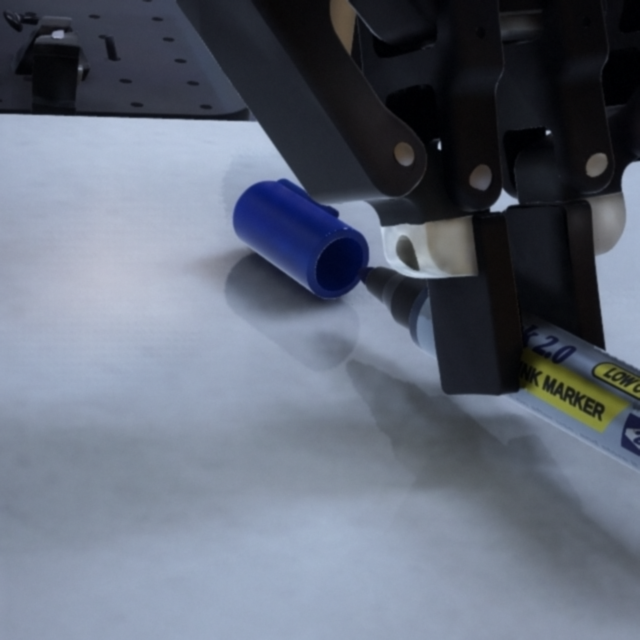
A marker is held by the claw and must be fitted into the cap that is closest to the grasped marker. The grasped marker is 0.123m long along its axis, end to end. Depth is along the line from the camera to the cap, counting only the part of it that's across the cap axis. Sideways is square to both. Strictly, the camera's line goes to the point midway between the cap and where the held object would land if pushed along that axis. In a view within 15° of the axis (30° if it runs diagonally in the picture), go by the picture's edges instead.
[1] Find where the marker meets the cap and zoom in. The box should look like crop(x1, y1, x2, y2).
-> crop(290, 180, 440, 330)
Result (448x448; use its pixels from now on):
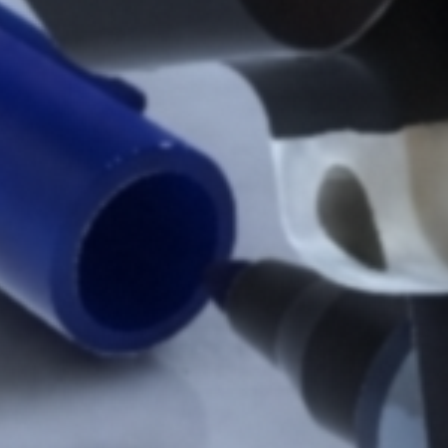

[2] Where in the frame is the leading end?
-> (209, 272)

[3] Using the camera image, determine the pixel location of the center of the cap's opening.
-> (147, 252)

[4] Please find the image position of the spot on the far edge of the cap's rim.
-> (199, 286)

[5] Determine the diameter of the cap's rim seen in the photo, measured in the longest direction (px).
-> 174 px

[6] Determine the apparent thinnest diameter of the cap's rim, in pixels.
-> 126 px

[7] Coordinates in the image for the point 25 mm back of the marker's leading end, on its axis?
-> (403, 376)

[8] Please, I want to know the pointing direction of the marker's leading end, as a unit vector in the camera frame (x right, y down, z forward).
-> [-0.56, -0.32, 0.76]

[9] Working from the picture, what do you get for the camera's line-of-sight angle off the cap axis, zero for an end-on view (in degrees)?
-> 43°

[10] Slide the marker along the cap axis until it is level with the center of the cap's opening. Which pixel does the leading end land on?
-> (140, 227)

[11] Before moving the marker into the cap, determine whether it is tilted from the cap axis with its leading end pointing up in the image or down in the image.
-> down

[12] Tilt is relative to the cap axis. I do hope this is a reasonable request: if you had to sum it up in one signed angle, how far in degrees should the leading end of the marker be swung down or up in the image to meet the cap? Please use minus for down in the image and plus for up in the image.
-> +3°

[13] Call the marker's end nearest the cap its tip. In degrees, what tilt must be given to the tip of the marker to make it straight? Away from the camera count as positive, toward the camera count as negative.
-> -3°

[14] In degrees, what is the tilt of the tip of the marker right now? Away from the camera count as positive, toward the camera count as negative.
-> +3°

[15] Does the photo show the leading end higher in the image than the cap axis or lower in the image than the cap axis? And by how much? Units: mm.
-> higher, 1.3 mm

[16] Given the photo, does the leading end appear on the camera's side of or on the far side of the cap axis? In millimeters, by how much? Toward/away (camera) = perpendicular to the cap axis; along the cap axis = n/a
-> camera's side, 2.0 mm

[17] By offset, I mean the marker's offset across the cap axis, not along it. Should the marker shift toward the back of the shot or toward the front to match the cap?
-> Toward the back
